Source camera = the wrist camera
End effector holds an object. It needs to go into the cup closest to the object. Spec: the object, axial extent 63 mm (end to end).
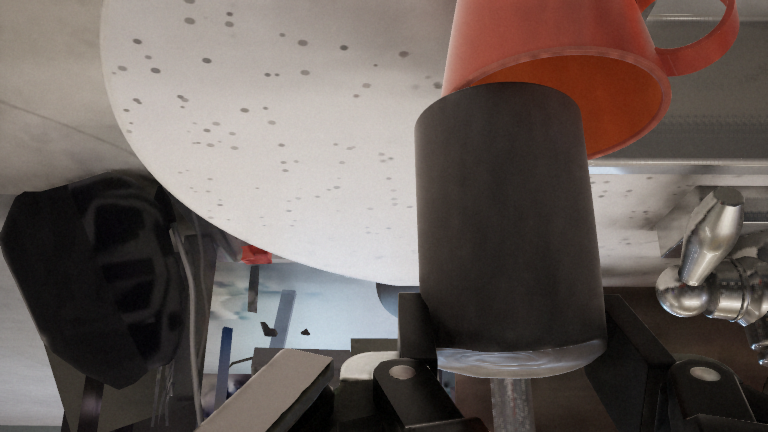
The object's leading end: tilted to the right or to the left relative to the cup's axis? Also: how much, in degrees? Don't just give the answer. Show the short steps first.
Leading end at (496,125)
50 mm back along its center line: (511,312)
If it were straight, that would be at (509,312)
The difference has a component of 2.0 px to the right
At about 4.33 px/mm, that's 2.0 / 4.33 = 0.5 mm
Its back end leans asin(0.5 / 50) = 1° that way, so its leading end points to the left
Answer: left, 1 degree
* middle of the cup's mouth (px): (551,118)
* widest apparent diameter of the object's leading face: 168 px
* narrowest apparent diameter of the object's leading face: 81 px
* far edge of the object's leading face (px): (502,161)
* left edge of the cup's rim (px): (447,130)
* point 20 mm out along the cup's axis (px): (558,188)
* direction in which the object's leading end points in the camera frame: [-0.01, -0.93, 0.38]
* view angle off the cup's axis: 60 degrees

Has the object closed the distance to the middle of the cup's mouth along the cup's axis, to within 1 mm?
yes
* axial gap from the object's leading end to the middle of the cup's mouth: 0.5 mm
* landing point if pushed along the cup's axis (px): (496,124)
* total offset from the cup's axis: 14.1 mm
